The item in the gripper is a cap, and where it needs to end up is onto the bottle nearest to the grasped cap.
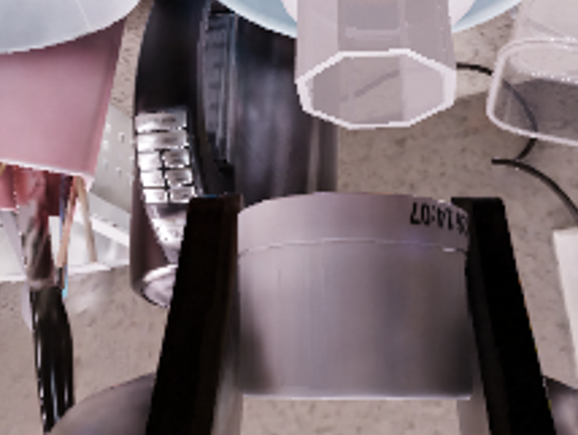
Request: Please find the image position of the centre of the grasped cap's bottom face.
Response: (352, 218)
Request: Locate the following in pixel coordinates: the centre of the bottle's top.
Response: (376, 92)
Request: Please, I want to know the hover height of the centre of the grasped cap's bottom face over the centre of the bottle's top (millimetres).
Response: 19.7
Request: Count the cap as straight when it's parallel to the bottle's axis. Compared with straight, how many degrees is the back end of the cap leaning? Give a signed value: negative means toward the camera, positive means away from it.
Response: +8.2°
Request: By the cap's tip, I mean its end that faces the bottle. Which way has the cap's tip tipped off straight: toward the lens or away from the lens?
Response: Toward the lens, by 8.2°.
